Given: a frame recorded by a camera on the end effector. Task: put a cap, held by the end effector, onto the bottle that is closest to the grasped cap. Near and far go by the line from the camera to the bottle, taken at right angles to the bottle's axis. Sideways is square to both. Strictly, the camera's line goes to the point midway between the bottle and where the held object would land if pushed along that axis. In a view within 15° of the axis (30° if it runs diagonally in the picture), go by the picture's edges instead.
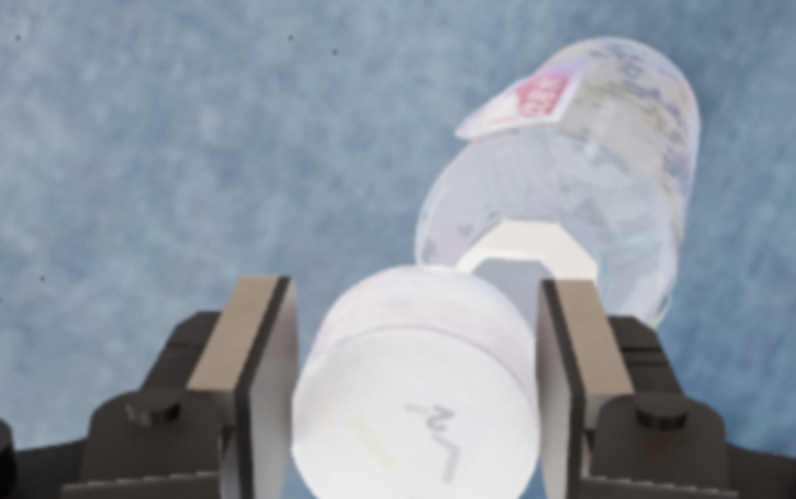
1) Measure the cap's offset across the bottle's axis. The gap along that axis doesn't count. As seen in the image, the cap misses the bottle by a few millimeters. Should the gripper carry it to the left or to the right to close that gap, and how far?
To the right, 8.3 mm
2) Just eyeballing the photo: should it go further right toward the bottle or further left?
It should go further right.
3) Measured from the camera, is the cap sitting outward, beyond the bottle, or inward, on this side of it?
Inward
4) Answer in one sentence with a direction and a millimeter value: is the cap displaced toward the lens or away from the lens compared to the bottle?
It is displaced 4.8 mm toward the lens.
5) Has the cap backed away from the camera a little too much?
No
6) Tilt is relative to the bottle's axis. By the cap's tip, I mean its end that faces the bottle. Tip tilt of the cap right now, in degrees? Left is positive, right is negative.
+10°
